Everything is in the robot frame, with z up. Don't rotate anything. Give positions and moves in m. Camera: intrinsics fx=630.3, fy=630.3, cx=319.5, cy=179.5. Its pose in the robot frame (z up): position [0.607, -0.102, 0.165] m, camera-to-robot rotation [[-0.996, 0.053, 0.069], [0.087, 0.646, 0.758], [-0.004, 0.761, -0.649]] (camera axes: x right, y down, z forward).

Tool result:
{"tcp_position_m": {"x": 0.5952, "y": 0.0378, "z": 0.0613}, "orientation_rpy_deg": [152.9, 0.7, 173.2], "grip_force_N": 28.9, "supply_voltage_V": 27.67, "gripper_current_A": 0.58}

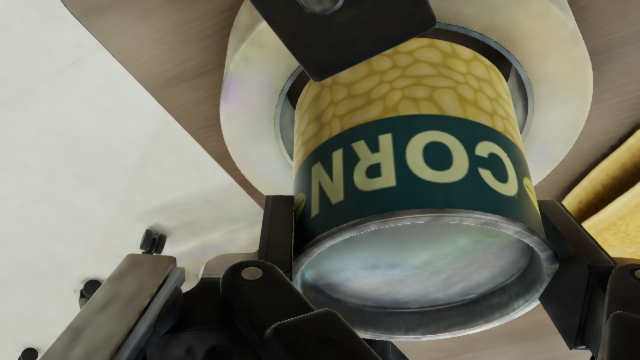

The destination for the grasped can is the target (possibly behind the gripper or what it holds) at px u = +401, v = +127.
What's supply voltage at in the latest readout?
27.67 V
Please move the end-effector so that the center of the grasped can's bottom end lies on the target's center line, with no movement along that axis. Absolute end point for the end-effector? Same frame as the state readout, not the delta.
{"x": 0.5946, "y": 0.0457, "z": 0.0613}
